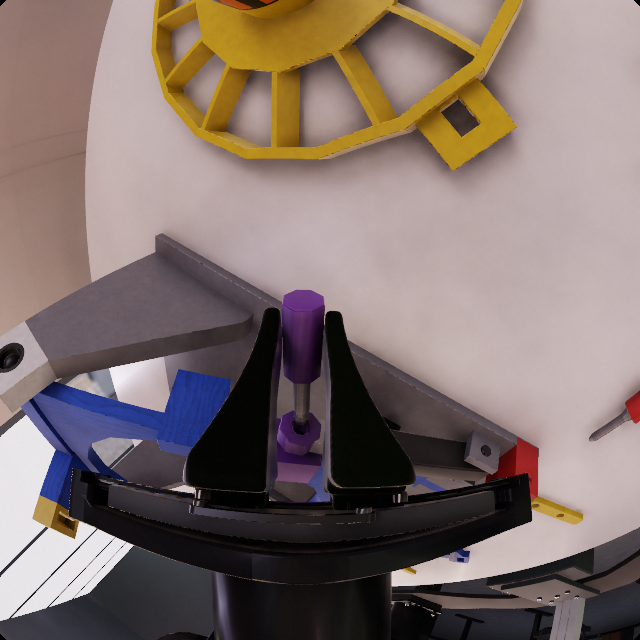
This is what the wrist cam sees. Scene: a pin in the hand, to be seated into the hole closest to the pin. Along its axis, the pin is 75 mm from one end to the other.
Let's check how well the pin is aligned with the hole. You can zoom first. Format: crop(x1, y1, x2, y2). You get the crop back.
crop(260, 370, 360, 470)
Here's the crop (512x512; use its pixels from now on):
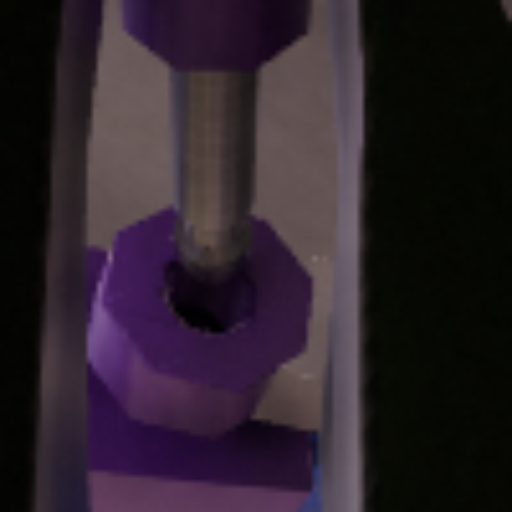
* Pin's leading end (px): (212, 269)
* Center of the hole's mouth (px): (210, 293)
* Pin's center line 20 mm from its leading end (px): (213, 144)
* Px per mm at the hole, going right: 9.6
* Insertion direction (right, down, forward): [-0.26, 0.76, 0.60]
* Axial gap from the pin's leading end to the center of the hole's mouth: 2 mm
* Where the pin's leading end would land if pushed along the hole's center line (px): (208, 279)
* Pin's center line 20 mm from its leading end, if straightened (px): (258, 161)
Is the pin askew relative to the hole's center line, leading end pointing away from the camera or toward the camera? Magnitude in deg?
Toward, 1°
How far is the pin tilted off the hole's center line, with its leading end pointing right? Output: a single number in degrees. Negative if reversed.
+13
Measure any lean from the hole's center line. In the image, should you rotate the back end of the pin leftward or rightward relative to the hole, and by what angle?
Rightward, 13°
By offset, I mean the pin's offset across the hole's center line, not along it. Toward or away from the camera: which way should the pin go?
Toward the camera
